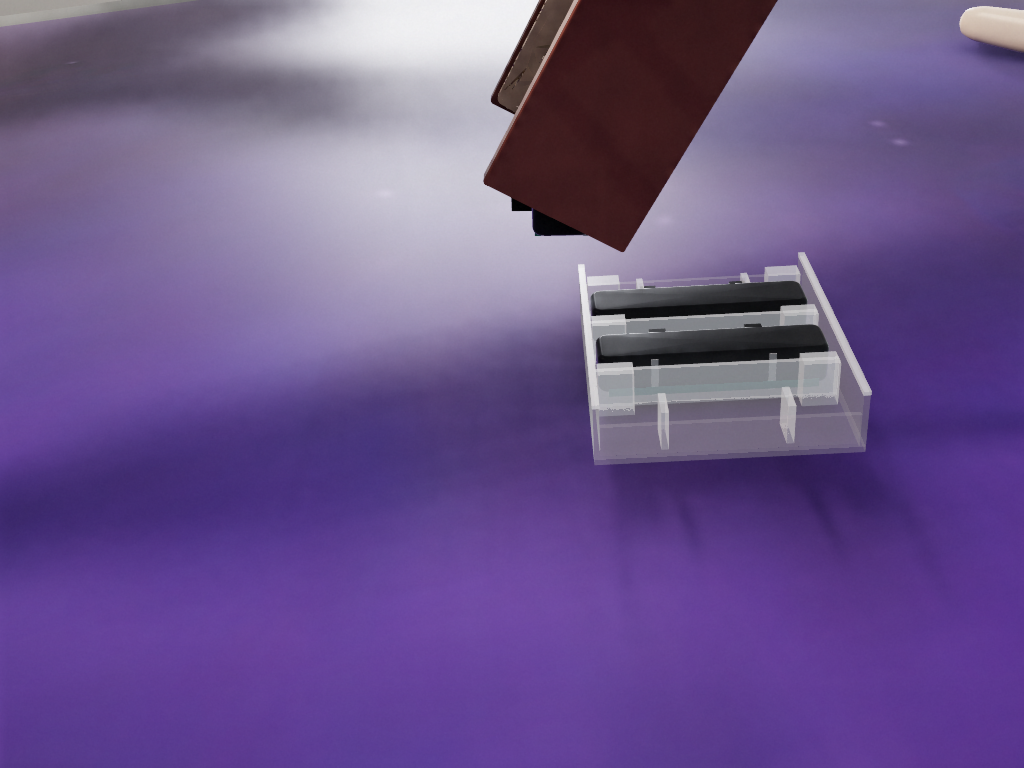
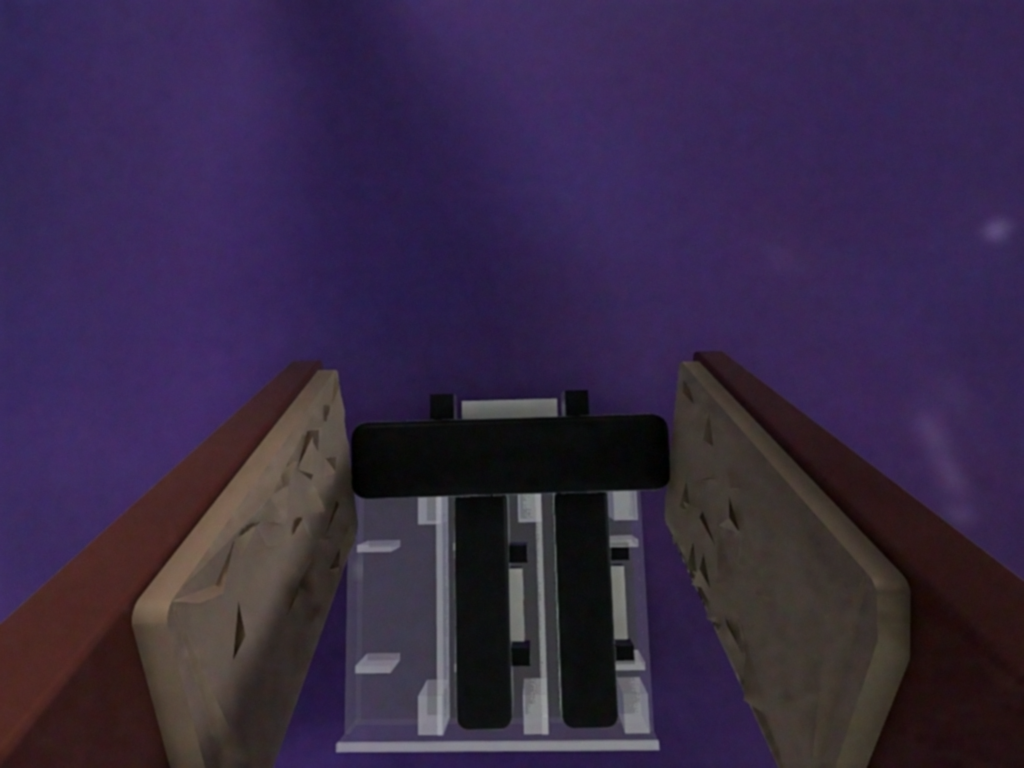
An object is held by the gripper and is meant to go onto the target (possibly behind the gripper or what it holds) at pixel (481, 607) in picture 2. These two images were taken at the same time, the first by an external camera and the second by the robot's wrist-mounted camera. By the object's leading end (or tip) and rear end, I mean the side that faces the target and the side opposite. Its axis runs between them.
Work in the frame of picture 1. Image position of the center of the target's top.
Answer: [710, 340]

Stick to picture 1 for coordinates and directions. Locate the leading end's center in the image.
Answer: [550, 198]

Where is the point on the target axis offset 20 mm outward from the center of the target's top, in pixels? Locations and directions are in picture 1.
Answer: [713, 233]

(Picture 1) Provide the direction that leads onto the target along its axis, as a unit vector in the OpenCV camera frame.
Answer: [0.06, 0.86, 0.50]

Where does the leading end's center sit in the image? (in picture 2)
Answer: [510, 443]

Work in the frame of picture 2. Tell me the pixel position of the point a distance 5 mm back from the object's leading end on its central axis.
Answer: [510, 443]

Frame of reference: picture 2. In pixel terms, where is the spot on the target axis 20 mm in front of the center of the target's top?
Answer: [468, 640]

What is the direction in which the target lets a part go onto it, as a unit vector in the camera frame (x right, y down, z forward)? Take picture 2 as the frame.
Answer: [0.04, 0.15, 0.99]

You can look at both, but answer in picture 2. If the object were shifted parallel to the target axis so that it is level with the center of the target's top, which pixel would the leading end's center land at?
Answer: [516, 450]

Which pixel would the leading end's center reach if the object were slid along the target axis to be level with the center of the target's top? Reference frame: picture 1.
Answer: [557, 330]

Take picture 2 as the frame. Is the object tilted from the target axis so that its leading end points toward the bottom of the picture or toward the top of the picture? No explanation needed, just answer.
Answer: up

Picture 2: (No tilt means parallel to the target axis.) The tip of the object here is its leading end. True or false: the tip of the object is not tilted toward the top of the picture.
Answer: False

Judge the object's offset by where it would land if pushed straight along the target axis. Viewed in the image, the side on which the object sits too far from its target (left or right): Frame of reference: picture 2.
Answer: Right

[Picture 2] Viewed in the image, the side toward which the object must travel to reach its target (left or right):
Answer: Left

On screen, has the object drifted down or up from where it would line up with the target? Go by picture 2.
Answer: Up

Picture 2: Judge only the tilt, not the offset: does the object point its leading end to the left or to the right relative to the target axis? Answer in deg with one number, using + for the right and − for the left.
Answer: -3

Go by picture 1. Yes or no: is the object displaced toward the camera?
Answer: No

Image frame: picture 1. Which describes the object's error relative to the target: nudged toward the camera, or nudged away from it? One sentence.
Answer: It's nudged away from the camera.

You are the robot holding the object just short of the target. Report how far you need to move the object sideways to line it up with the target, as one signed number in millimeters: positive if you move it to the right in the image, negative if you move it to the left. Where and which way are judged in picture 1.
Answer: +26.8 mm

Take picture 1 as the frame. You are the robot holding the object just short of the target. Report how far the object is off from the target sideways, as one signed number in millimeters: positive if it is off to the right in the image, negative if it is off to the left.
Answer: -26.8 mm

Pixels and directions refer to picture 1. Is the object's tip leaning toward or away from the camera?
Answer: It's leaning toward the camera.

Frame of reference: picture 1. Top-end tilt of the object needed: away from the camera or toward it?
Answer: The top end needs tilting 3° toward the camera.
